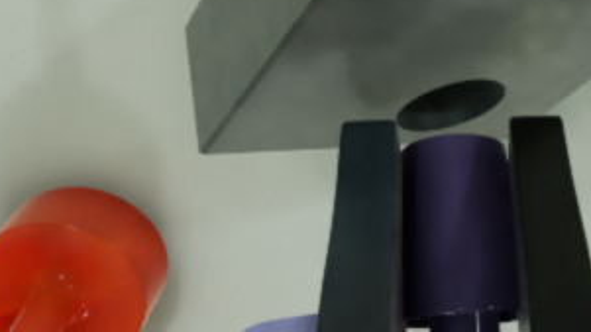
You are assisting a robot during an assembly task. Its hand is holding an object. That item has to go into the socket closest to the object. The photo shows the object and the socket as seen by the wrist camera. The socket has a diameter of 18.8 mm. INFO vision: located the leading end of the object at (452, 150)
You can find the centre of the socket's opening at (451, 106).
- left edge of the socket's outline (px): (396, 123)
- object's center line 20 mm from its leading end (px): (462, 296)
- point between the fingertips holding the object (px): (457, 170)
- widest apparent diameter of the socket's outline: 114 px
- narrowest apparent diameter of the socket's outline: 41 px
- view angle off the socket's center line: 69 degrees
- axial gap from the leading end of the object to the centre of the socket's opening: 10.2 mm
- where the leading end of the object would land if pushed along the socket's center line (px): (434, 87)
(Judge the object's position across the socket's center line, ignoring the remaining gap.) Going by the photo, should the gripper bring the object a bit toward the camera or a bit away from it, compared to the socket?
A bit away from the camera, 9.7 mm.
